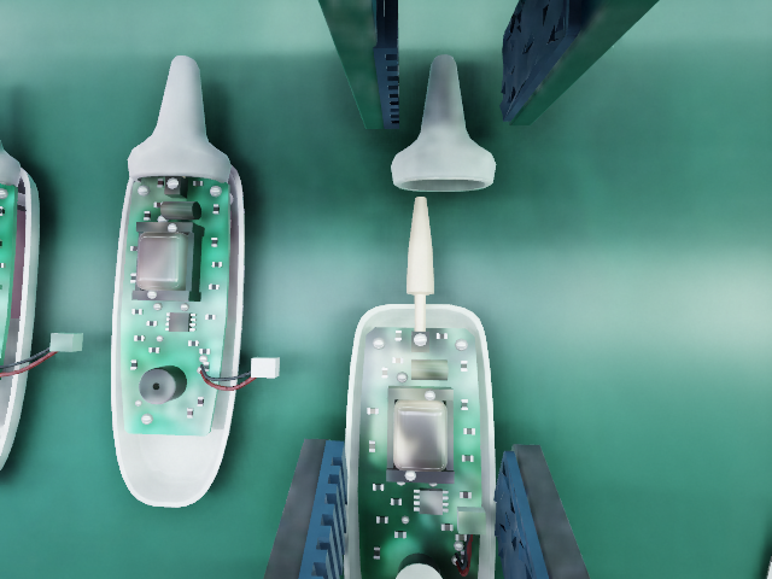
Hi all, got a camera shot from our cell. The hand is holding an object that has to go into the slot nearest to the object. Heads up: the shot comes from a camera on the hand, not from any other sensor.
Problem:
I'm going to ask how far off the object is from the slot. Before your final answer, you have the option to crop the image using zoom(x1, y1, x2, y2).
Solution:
zoom(330, 140, 540, 350)
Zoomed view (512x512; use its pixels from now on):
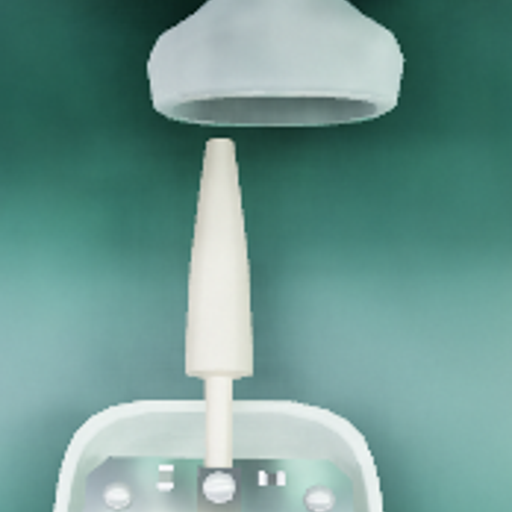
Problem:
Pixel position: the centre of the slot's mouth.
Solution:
(274, 109)
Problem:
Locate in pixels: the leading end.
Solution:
(219, 142)
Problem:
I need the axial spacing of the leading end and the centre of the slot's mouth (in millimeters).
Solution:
4
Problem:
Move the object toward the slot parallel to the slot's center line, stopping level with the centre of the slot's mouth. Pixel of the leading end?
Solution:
(220, 101)
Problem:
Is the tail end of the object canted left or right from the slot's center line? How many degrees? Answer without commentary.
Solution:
0°
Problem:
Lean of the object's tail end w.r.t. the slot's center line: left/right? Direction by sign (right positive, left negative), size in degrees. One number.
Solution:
0
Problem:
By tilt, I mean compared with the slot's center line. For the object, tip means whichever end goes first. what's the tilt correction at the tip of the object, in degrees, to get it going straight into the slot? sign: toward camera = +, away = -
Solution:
+5°
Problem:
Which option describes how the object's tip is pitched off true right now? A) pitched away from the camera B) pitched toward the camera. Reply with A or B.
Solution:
A
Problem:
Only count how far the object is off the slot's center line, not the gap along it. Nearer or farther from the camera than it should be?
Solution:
nearer
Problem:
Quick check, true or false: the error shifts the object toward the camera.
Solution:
True
